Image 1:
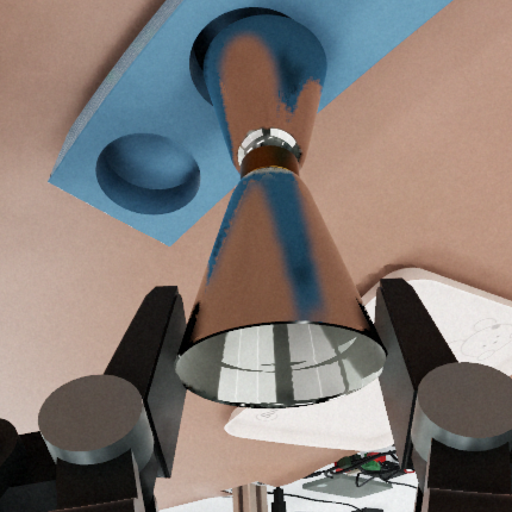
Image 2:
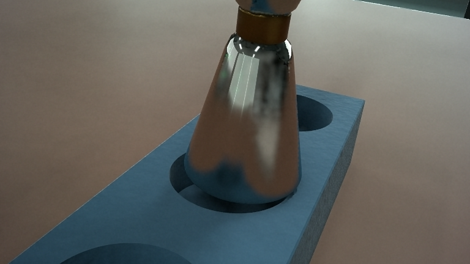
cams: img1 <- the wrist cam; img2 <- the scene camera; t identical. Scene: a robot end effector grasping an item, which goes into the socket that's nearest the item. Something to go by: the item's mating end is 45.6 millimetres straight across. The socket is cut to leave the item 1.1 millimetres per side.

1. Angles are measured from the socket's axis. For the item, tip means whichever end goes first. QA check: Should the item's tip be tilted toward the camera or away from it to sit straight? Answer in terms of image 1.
The tip should be tilted 4° away from the camera.

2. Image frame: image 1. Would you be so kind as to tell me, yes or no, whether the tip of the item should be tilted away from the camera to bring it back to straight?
Yes

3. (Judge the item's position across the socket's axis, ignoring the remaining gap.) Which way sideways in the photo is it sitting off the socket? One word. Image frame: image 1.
right

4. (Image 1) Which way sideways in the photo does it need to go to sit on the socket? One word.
left

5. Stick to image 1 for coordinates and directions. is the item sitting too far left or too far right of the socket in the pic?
too far right
